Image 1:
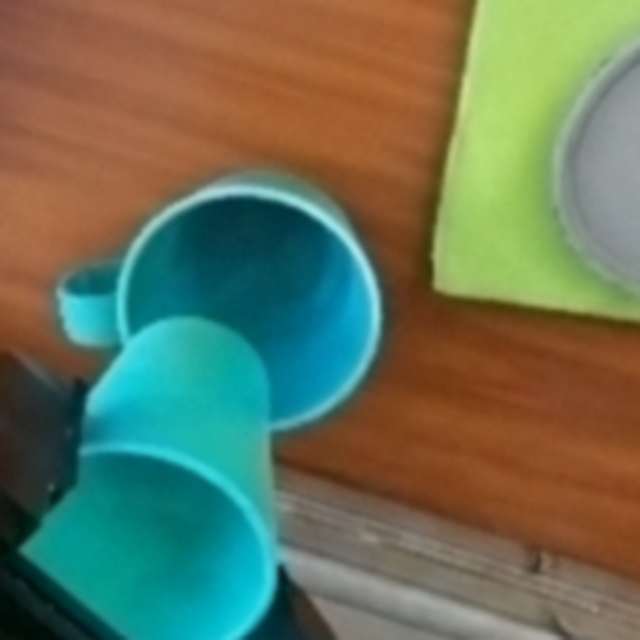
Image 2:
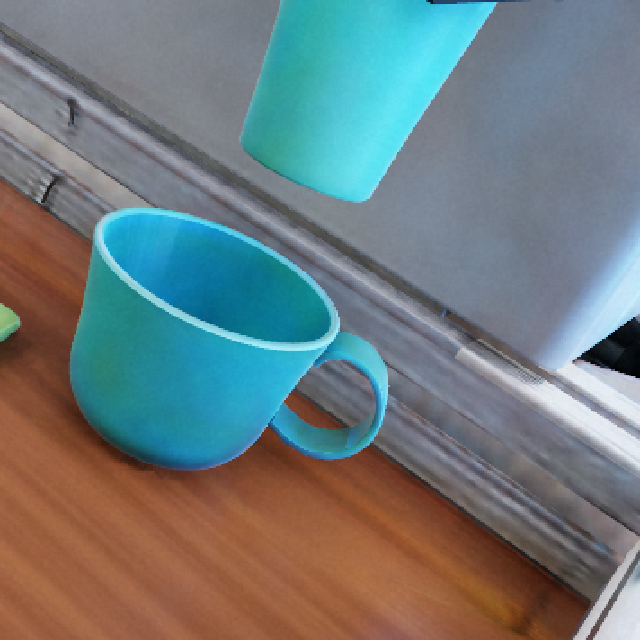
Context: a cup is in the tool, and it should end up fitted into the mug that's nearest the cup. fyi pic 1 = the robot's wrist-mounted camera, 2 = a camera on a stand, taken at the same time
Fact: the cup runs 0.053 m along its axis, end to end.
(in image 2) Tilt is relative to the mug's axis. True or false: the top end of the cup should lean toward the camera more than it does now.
True

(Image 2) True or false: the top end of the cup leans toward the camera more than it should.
False

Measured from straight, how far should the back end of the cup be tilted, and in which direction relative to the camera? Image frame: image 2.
3°, toward the camera

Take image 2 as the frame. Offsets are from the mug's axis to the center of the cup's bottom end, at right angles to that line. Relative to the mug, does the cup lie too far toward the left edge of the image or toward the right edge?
It lies too far toward the right edge.

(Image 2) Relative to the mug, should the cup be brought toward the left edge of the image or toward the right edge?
It should be brought toward the left edge.
